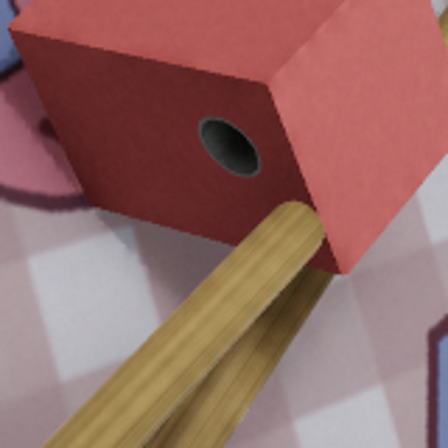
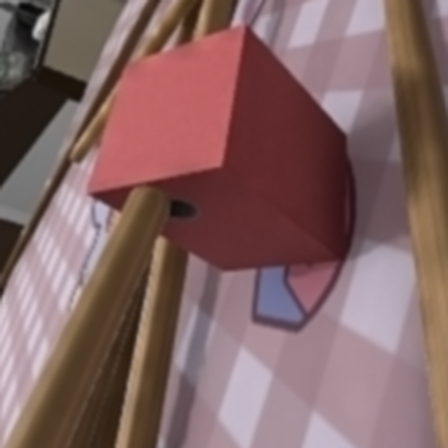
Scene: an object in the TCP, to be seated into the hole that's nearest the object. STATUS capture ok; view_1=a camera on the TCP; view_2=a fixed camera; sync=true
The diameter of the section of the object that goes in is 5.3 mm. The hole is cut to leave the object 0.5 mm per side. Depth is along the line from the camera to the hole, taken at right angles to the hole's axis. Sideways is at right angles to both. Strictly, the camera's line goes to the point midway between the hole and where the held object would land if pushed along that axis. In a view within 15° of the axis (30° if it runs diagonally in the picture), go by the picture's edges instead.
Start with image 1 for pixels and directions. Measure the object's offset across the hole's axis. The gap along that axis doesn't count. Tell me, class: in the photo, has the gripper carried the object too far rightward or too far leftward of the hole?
It has carried it too far rightward.
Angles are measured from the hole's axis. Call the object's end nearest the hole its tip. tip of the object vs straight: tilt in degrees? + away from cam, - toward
+11°
